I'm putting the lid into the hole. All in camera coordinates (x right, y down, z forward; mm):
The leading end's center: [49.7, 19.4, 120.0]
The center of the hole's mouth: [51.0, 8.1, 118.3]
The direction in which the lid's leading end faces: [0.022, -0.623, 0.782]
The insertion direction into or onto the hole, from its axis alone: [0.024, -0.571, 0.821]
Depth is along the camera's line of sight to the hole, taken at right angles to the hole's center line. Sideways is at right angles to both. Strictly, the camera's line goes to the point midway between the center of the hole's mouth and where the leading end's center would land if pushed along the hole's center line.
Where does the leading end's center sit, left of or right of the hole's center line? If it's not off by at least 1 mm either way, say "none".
Left
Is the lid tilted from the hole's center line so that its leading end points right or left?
Right
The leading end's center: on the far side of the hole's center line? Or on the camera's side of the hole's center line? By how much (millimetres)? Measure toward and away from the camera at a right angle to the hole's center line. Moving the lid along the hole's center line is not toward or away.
Far side, 8.1 mm
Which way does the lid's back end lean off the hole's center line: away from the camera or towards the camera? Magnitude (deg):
Away, 3°
